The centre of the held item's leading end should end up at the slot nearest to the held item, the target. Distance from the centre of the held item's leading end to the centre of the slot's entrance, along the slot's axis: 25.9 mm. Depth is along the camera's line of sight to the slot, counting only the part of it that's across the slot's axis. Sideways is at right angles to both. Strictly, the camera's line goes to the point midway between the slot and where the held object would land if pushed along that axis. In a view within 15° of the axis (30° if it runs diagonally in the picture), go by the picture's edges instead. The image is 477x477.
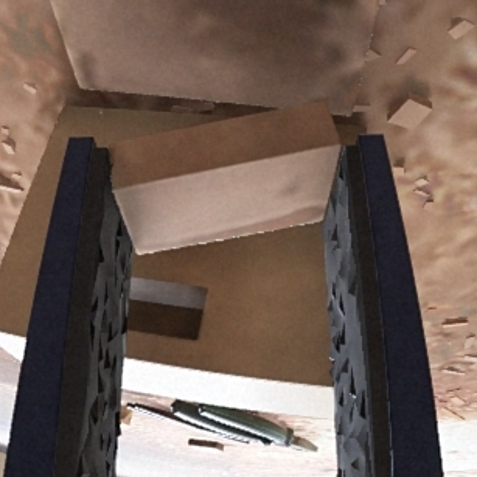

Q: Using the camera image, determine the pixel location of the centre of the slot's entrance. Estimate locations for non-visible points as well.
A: (118, 301)
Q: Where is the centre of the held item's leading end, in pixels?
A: (227, 219)
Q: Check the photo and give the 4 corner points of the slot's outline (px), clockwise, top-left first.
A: (48, 264), (208, 287), (197, 341), (33, 312)
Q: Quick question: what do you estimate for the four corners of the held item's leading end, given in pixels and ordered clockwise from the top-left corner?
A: (134, 217), (312, 181), (323, 220), (139, 257)
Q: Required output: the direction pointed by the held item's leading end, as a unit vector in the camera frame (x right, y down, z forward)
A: [0.12, 0.52, 0.85]
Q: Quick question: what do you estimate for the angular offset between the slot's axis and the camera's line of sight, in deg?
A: 27
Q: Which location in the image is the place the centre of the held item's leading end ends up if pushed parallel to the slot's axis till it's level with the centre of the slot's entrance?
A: (238, 279)
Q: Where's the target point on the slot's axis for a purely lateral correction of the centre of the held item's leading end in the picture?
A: (82, 247)
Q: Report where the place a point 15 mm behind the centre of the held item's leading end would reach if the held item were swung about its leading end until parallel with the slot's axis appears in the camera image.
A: (218, 171)
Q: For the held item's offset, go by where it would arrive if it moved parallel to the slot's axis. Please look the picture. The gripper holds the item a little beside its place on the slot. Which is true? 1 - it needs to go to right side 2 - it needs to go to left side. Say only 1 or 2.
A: 2
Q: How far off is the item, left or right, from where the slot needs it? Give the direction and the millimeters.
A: 25.7 mm right
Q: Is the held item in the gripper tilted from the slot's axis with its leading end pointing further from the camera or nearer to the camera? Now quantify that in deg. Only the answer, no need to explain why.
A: 3° further
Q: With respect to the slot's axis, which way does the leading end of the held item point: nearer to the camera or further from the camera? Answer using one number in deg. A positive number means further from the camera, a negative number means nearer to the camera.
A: 3
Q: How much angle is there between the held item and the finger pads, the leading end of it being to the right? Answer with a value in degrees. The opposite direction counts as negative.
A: 4
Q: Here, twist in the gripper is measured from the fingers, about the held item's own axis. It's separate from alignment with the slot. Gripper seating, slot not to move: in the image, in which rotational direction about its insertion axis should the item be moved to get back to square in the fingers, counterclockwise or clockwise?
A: Clockwise
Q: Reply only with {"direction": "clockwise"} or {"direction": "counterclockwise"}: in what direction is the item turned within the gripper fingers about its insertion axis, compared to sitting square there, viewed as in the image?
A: {"direction": "counterclockwise"}
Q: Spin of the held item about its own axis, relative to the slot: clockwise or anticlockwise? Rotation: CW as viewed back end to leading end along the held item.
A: anticlockwise
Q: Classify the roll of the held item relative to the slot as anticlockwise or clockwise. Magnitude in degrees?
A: 20° anticlockwise
